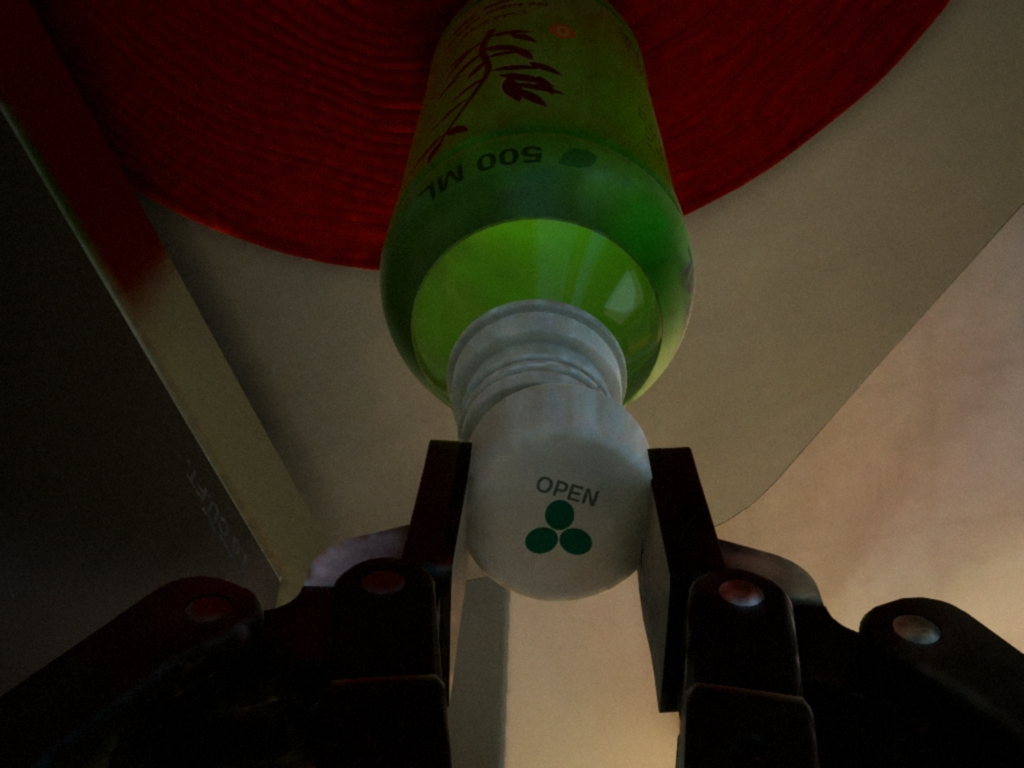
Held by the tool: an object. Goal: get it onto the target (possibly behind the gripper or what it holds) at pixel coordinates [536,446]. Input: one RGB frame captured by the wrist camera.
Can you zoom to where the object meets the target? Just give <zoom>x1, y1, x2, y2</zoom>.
<zoom>410, 290, 760, 640</zoom>
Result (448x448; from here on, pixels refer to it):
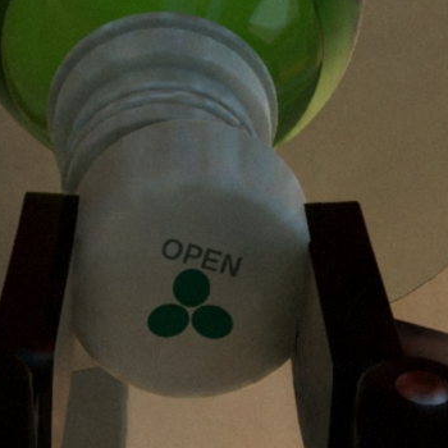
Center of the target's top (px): (161, 200)
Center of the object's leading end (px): (189, 225)
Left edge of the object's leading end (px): (70, 226)
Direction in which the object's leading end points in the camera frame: [0.03, -0.38, 0.93]
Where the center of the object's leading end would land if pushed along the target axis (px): (188, 200)
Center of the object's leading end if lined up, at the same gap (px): (161, 225)
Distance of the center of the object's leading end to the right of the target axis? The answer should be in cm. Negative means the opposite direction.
0.34
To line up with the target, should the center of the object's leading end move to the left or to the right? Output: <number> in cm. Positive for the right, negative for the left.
-0.34
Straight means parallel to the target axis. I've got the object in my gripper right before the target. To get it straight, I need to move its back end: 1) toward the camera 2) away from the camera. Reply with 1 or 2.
2
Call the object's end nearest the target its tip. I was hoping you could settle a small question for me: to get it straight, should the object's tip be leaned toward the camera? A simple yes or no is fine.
Yes
